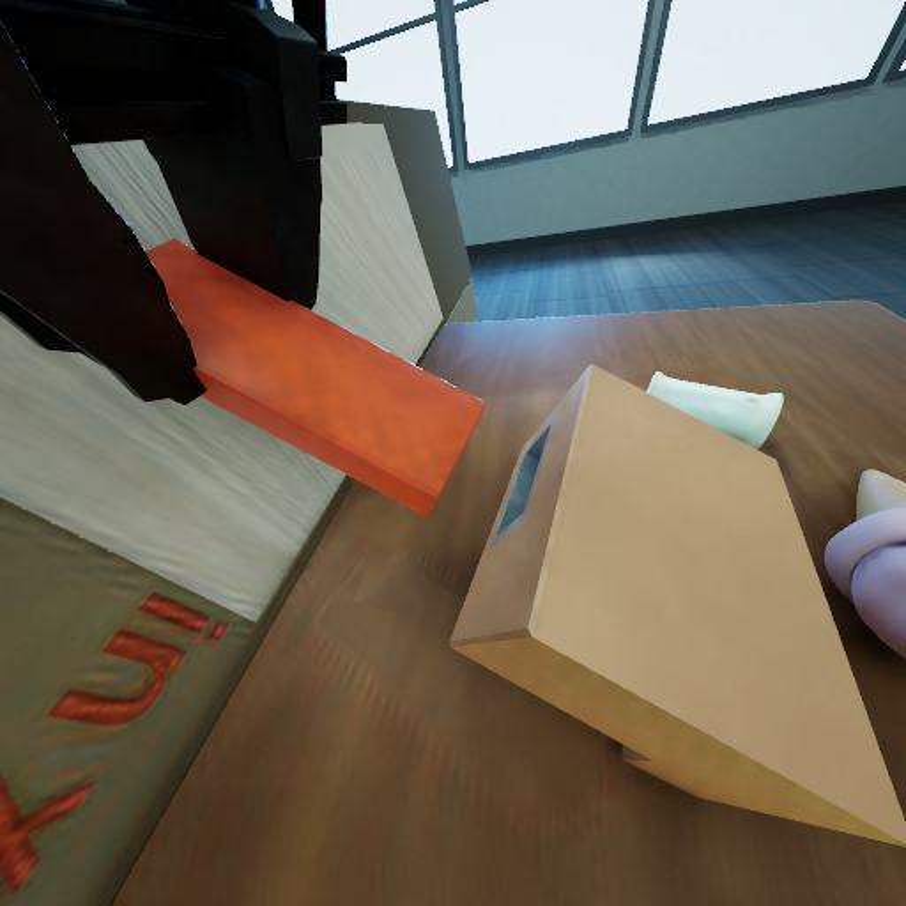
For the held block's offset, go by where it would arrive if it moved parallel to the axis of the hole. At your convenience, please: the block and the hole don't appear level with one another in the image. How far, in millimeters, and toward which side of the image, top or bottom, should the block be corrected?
Toward the top, 3.9 mm

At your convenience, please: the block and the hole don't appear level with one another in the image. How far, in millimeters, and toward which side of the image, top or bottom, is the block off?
Toward the bottom, 3.9 mm

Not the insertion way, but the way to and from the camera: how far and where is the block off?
6.9 mm too close to the camera

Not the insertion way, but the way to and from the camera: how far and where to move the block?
6.9 mm farther from the camera
